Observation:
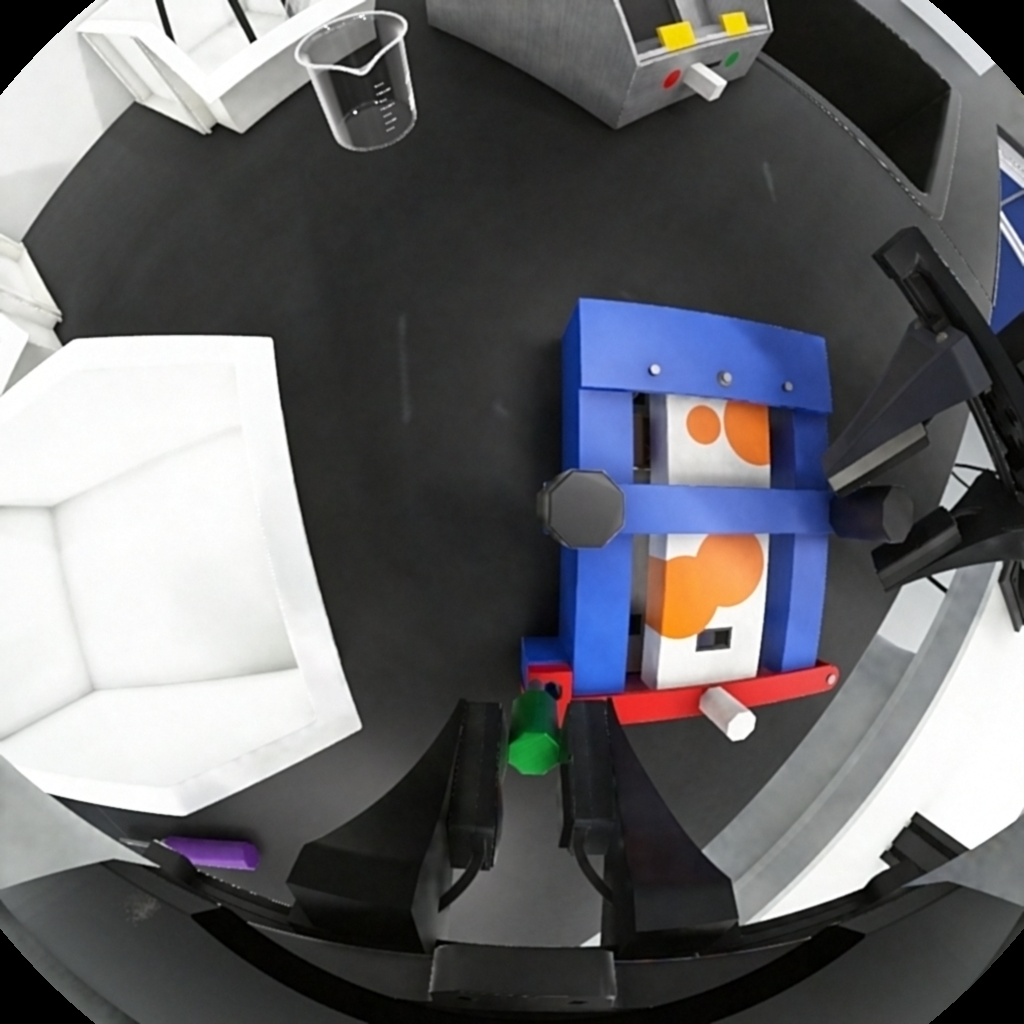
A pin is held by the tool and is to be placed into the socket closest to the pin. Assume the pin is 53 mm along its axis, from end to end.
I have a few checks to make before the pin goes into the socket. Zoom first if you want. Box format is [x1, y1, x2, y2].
[480, 640, 580, 740]
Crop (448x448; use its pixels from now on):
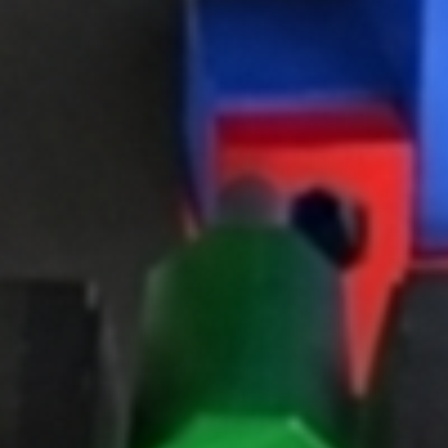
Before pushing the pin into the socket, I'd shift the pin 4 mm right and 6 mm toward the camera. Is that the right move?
Not yet. That move goes the wrong way. Swing the pin's back end 5.8° right, pivoting on its leading end. Move the pin 4 mm right and 6 mm away from the camera. Then slide it straight in.
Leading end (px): [250, 183]
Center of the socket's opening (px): [315, 233]
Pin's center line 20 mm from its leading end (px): [247, 284]
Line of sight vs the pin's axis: 22.3°
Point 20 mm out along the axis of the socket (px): [348, 337]
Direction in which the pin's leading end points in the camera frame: [0.06, -0.02, 1.00]
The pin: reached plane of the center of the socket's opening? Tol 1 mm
Yes
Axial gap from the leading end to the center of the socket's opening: 1 mm
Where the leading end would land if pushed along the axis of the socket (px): [250, 181]
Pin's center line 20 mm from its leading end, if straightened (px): [276, 284]
